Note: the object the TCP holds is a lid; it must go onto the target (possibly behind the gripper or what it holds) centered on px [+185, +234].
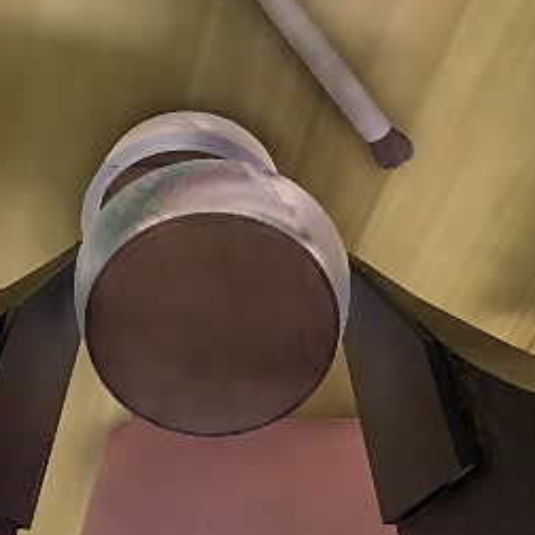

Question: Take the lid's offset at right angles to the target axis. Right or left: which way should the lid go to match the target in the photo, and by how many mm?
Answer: Left, 9.2 mm

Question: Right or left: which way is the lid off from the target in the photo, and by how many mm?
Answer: Right, 9.2 mm

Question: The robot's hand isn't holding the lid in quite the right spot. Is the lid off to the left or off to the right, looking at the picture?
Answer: It's off to the right.

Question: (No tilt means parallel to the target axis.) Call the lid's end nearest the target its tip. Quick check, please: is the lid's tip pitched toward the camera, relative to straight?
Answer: No

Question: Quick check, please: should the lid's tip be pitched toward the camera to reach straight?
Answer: Yes

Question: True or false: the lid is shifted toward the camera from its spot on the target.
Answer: True
